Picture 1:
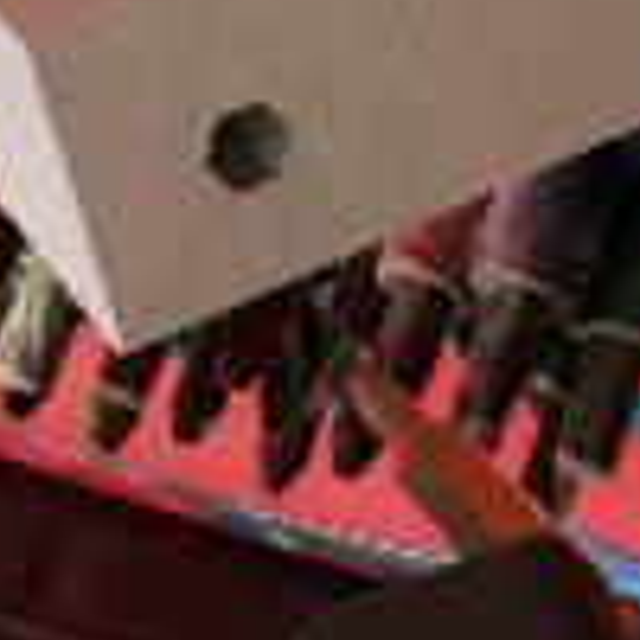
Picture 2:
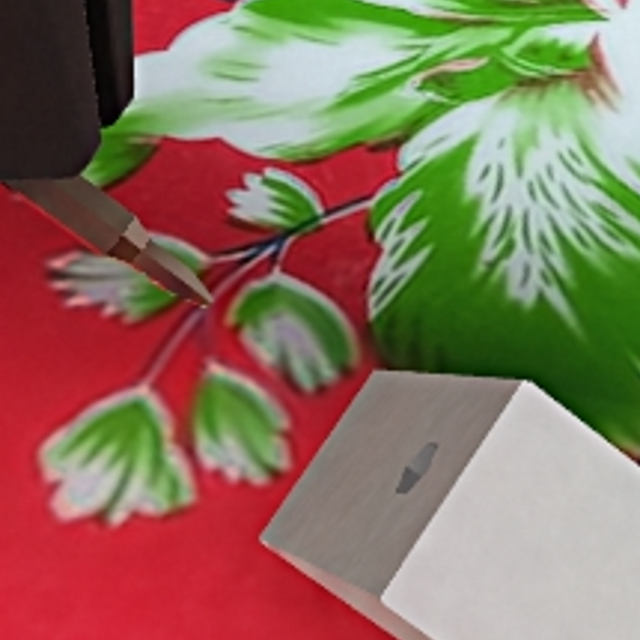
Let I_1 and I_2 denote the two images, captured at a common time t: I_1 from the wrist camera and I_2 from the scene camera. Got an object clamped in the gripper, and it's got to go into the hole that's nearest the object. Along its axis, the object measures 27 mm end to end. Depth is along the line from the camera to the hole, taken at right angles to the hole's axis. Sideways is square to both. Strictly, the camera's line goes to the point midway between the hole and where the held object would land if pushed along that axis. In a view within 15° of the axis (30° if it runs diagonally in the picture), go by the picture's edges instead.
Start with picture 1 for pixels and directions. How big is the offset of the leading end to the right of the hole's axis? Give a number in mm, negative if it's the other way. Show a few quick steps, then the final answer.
Leading end at (357, 375), hole at (248, 148)
Gap along the axis ≈ 23.6 mm
Pushed straight in, it lands at (177, 180)
Its miss has a component of 73.7 px to the left
Scale that way ≈ 17.51 px/mm
Offset = 73.7 / 17.51 = 4.2 mm
Answer: -4.2
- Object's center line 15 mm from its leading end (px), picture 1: (495, 525)
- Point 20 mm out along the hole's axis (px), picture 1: (403, 305)
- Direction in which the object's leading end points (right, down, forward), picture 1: [-0.48, -0.50, 0.72]
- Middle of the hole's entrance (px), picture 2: (417, 468)
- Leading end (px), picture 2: (210, 303)
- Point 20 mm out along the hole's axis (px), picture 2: (232, 331)
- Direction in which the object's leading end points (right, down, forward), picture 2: [0.76, 0.59, 0.26]
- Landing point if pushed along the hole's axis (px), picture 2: (435, 471)
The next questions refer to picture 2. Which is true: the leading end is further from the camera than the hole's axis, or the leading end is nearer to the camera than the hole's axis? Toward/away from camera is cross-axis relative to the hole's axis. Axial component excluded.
Nearer
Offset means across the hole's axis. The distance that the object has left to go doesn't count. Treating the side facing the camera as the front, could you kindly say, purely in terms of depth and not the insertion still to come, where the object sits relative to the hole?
In front of it
